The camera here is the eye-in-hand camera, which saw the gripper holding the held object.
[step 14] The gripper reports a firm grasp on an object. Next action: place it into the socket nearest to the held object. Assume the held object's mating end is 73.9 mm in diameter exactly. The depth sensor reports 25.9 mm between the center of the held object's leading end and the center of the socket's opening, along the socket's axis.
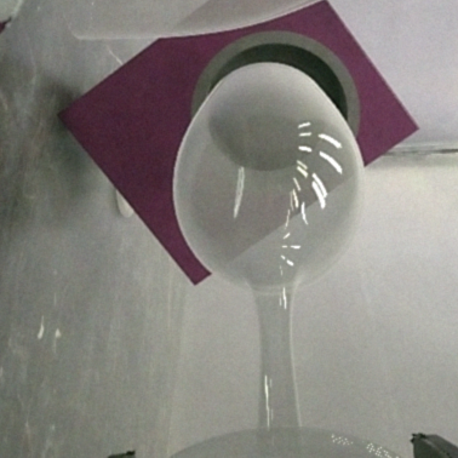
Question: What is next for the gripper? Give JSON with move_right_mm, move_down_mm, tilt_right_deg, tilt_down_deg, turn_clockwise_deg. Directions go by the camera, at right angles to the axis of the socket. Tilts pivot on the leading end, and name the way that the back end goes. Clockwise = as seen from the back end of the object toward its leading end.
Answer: {"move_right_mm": 5.0, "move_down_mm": 3.4, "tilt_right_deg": -1, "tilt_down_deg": -14, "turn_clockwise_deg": 0}
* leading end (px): (266, 120)
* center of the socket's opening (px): (275, 115)
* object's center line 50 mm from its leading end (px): (269, 175)
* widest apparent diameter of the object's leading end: 126 px
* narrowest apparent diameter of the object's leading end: 111 px
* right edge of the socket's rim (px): (347, 115)
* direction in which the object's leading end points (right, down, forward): [-0.01, -0.39, 0.92]
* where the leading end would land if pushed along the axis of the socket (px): (266, 108)
